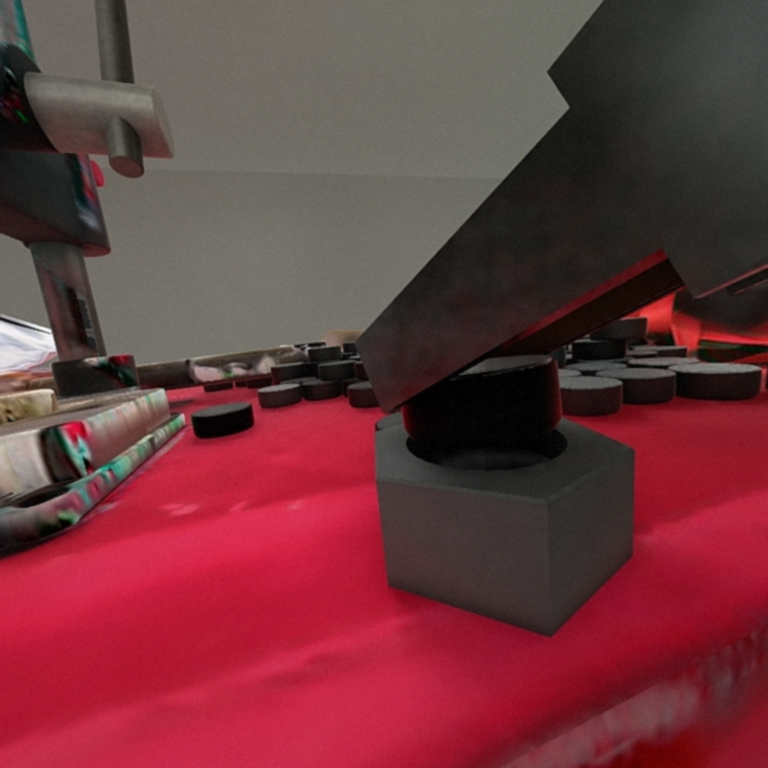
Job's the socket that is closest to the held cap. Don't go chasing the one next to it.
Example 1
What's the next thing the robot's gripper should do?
Swing the held cap's rear end 4° right and 2° closer to the camera, pivoting on its leading end. Then push it straight in.
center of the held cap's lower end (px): (479, 424)
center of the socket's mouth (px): (480, 437)
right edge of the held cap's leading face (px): (560, 418)
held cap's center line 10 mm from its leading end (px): (473, 383)
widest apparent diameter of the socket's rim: 161 px
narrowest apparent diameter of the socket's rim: 53 px
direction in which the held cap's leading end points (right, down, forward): [0.16, 0.98, 0.10]
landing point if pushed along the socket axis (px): (479, 437)
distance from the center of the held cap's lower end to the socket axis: 0.03 cm
